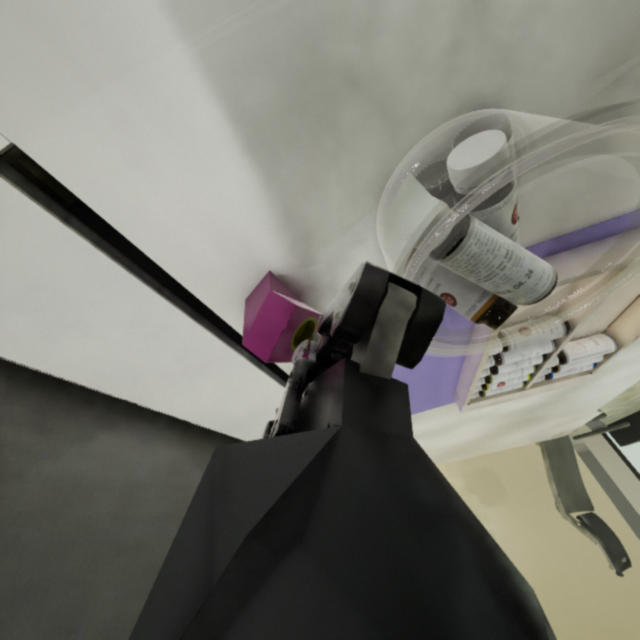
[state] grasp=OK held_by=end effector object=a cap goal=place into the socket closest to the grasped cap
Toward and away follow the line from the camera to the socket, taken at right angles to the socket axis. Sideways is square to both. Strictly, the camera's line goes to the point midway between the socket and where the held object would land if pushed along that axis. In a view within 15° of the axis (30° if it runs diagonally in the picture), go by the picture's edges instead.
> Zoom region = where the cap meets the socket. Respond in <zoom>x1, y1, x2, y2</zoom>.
<zoom>240, 290, 350, 400</zoom>
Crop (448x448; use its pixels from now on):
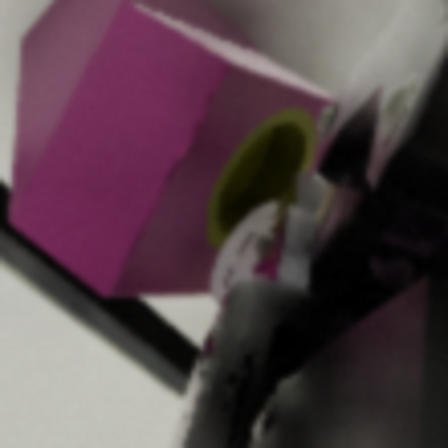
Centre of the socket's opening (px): (263, 181)
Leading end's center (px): (251, 254)
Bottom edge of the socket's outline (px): (226, 236)
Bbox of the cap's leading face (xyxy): [209, 201, 290, 306]
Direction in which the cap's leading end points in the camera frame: [-0.77, -0.44, 0.46]
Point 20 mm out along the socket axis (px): (353, 239)
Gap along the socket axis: 5.3 mm
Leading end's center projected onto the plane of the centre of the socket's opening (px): (229, 238)
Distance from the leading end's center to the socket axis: 11.6 mm
